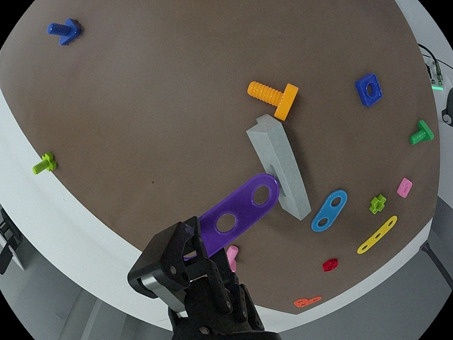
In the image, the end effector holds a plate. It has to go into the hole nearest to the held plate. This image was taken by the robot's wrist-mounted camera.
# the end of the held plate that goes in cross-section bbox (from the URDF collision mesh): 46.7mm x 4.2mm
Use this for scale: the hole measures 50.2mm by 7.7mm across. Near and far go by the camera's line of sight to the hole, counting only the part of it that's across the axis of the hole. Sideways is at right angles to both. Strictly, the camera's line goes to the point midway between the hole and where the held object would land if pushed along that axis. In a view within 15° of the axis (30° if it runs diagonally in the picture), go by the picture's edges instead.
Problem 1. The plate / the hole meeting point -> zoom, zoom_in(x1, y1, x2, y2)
zoom_in(170, 130, 300, 260)
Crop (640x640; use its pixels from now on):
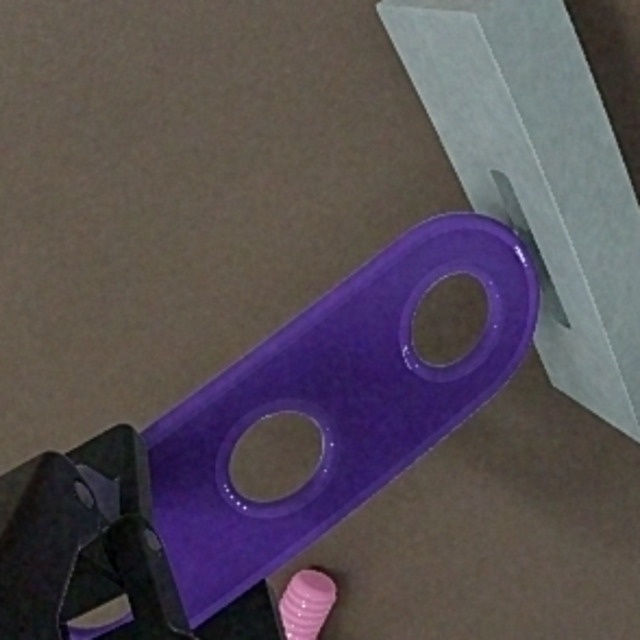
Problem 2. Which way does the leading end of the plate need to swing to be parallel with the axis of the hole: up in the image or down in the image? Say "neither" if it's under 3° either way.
neither
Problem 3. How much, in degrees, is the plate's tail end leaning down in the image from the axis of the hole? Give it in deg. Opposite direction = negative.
+1
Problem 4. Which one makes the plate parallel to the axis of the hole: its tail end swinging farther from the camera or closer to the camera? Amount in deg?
farther, 2°
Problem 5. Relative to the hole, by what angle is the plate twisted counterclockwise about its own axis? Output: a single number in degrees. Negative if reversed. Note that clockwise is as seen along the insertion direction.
+1
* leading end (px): x=529, y=255
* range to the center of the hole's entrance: 21.7 cm
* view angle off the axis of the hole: 69°
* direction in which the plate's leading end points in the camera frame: [0.79, -0.57, 0.22]
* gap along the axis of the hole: 1.0 mm
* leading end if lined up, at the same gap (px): x=530, y=255
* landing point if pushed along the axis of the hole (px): x=532, y=252
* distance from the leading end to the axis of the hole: 0.4 mm
